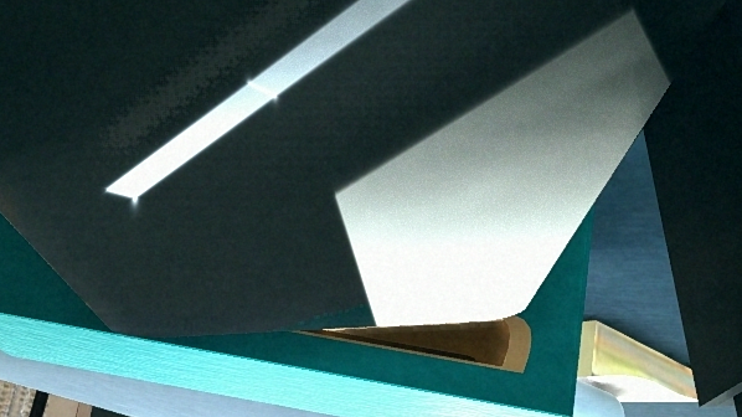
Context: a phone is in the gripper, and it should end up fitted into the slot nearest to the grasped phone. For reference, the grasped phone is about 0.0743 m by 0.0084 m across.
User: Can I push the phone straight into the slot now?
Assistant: Not yet. Tilt the phone's rear end 2° down in the image, pivoting on its leading end. Roll it 13° clockwise, as seen from its rear end. Shift the phone 1.1 mm left and 2.6 mm up in the image. Then push it straight in.
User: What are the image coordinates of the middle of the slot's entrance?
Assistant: (313, 307)
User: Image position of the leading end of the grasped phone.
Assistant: (318, 309)
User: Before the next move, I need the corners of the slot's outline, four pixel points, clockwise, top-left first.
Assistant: (130, 251), (511, 317), (505, 367), (117, 298)
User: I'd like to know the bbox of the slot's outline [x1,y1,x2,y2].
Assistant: [117, 251, 511, 367]
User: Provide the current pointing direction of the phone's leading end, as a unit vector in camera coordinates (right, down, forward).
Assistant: [0.01, 0.34, 0.94]
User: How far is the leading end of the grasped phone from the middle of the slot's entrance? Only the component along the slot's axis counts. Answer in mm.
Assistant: Can't tell exactly from nearly end-on: about 1 to 19 mm. A look from the side would help.
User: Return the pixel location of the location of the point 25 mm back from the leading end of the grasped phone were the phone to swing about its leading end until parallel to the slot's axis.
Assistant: (314, 269)
